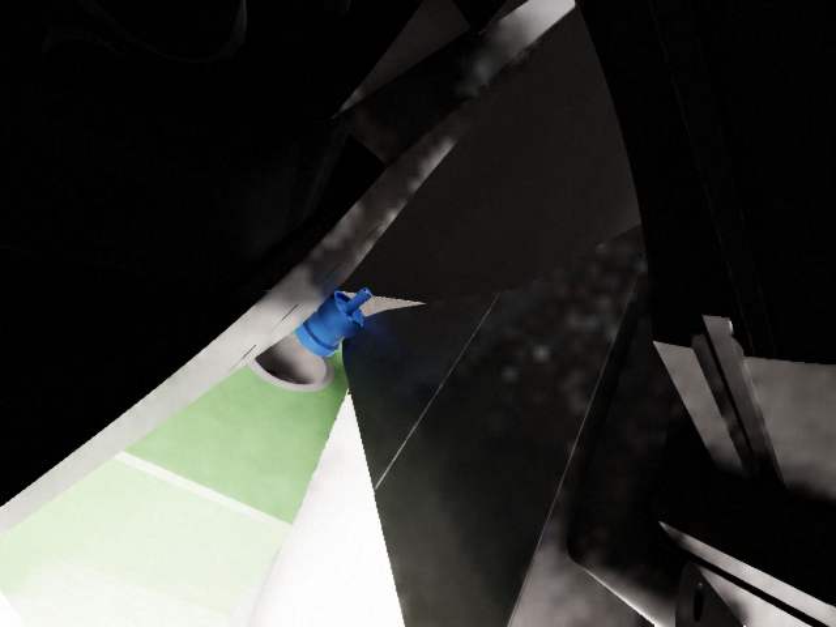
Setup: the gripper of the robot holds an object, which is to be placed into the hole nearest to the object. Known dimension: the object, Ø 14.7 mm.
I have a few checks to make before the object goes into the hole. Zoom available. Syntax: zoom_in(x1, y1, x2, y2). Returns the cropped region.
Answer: zoom_in(200, 220, 400, 420)
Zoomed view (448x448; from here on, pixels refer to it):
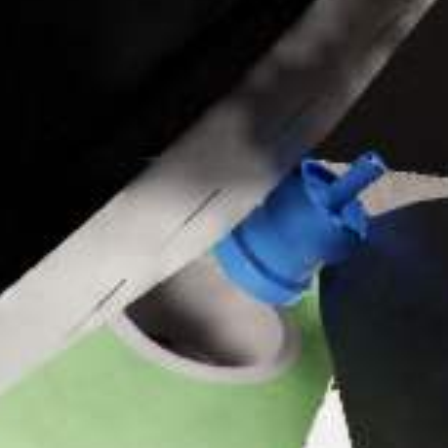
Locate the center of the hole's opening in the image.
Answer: [207, 309]
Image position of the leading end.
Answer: [255, 264]
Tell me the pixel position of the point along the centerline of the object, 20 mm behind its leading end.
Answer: [364, 172]
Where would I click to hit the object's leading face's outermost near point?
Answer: [239, 290]
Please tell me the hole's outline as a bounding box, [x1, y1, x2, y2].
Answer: [117, 258, 283, 367]
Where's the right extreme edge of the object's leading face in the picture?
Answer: [296, 299]
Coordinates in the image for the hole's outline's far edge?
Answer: [230, 274]
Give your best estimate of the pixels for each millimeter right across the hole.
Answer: 8.3
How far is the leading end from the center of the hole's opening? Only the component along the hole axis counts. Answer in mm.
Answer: 6 mm
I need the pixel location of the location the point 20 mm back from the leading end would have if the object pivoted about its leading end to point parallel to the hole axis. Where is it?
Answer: [332, 144]
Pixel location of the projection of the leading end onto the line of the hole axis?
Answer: [228, 275]
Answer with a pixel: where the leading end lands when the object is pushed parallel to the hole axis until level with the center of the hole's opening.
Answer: [235, 296]
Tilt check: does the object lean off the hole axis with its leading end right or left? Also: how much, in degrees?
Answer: left, 15°
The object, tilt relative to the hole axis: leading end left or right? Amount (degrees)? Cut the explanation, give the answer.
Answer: left, 15°
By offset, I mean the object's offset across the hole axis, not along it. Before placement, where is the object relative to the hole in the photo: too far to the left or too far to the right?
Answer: It's too far to the right.
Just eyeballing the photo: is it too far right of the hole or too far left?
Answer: It's too far right.
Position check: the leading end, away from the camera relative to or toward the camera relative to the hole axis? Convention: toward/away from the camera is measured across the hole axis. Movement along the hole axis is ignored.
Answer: away
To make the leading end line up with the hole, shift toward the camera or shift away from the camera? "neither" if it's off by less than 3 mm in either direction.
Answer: toward
